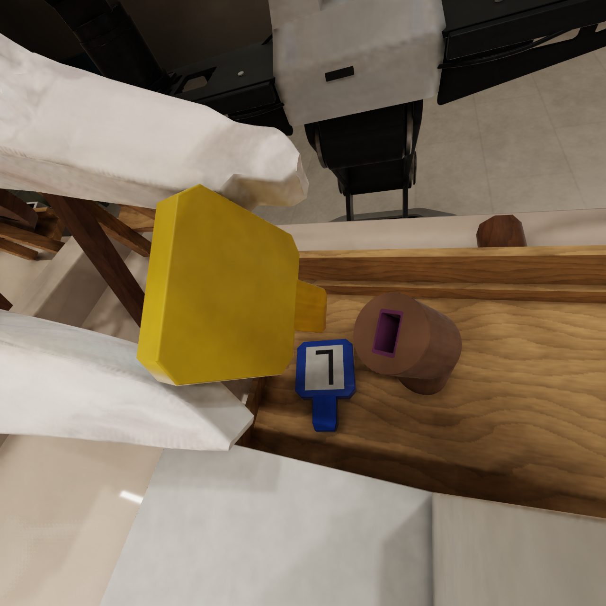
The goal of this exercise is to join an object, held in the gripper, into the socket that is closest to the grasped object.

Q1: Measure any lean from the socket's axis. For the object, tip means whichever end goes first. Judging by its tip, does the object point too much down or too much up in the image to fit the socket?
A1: up
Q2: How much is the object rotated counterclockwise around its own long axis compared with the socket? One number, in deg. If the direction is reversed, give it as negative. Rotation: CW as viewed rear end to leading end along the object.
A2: 9.1
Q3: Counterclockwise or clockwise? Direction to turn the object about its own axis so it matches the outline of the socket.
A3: clockwise
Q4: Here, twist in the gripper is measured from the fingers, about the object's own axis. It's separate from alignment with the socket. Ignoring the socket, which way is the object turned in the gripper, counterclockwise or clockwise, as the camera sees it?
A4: It's turned counterclockwise in the gripper.
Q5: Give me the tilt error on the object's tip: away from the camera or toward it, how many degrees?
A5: Away from the camera, 12.1°
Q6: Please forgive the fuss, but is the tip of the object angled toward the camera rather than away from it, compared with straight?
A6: No
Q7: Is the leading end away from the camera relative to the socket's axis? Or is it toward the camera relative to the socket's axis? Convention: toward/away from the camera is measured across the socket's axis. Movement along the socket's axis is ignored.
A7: away
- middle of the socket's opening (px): [387, 332]
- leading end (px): [321, 312]
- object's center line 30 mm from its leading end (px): [216, 289]
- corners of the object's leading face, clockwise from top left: [314, 293], [329, 292], [327, 331], [312, 331]
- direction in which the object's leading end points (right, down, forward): [0.57, 0.14, 0.81]
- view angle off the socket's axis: 30.3°
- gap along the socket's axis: 27 mm
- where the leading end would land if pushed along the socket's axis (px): [381, 330]
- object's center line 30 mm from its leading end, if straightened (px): [198, 275]
